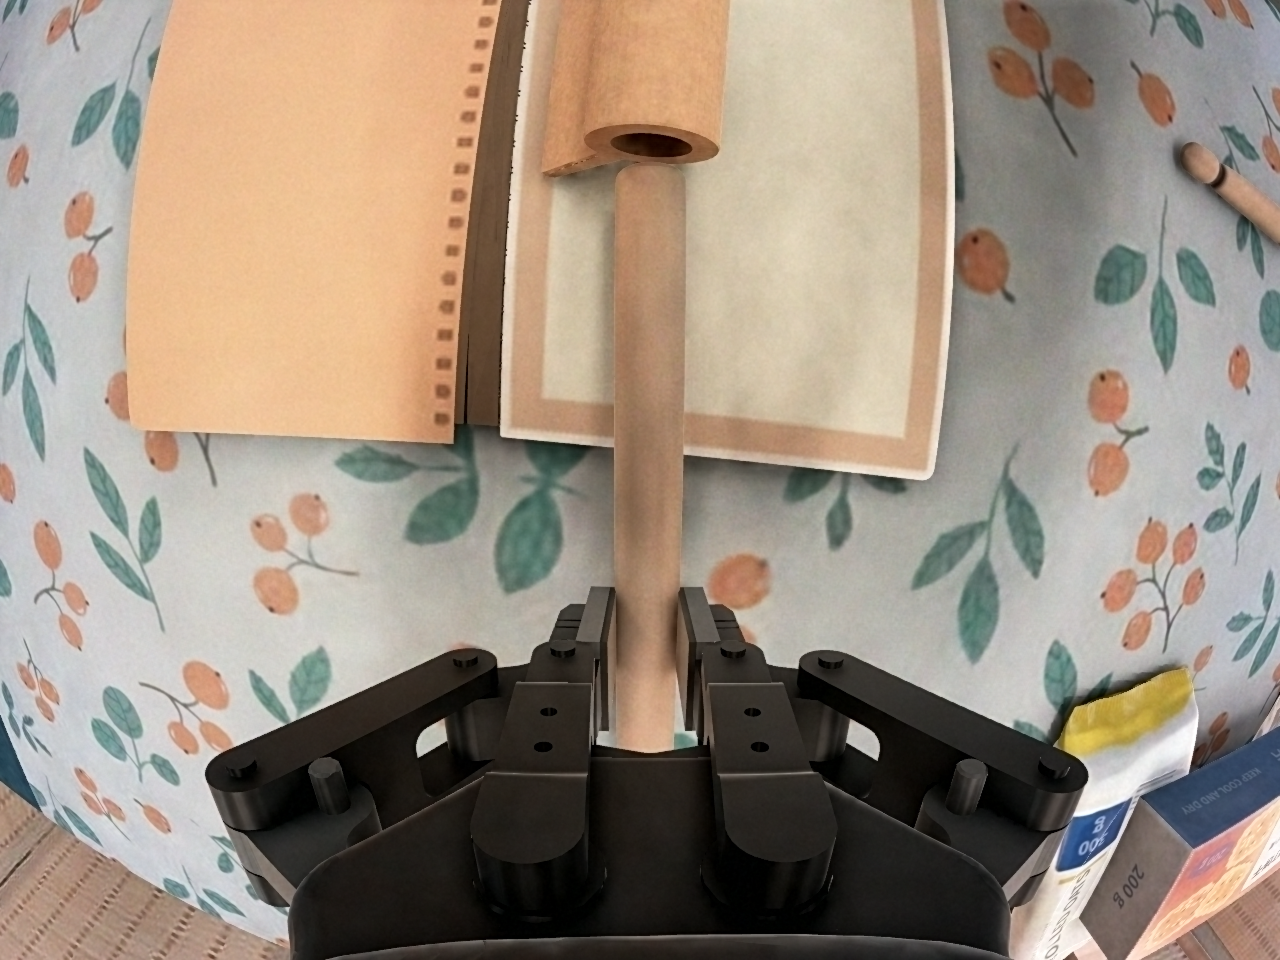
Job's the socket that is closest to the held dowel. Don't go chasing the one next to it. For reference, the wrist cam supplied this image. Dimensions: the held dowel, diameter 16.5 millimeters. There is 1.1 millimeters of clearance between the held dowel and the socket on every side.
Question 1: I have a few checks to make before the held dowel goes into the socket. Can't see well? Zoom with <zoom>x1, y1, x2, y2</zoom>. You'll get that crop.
<zoom>440, 70, 840, 470</zoom>
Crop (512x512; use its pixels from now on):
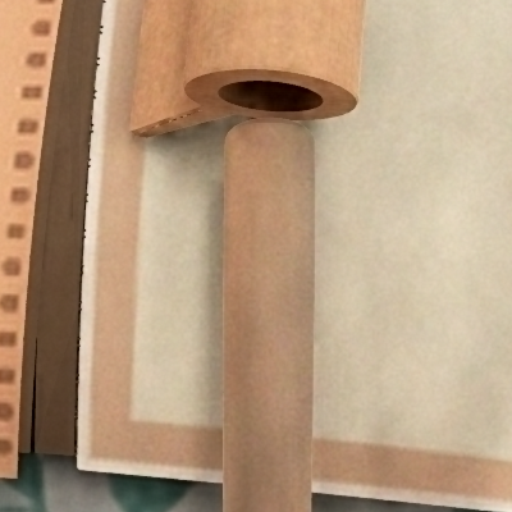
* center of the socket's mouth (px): (270,97)
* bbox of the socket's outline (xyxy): [217, 80, 322, 111]
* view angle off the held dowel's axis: 73°
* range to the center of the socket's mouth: 14.4 cm
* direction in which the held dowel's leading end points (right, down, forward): [0.01, -0.97, -0.23]
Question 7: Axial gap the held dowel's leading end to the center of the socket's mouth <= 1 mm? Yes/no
no
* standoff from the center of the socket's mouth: 3.5 mm
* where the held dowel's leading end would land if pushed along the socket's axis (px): (271,103)
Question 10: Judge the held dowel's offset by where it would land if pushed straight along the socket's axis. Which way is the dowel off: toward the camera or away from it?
Away from the camera, 4.3 mm.
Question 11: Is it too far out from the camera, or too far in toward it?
Too far out from the camera, 4.3 mm.
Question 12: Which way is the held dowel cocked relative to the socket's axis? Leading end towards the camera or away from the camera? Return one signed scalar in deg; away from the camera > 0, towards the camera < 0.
1
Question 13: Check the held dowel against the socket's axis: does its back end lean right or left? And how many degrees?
4° right
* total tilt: 5°
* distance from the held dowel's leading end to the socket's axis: 4.3 mm
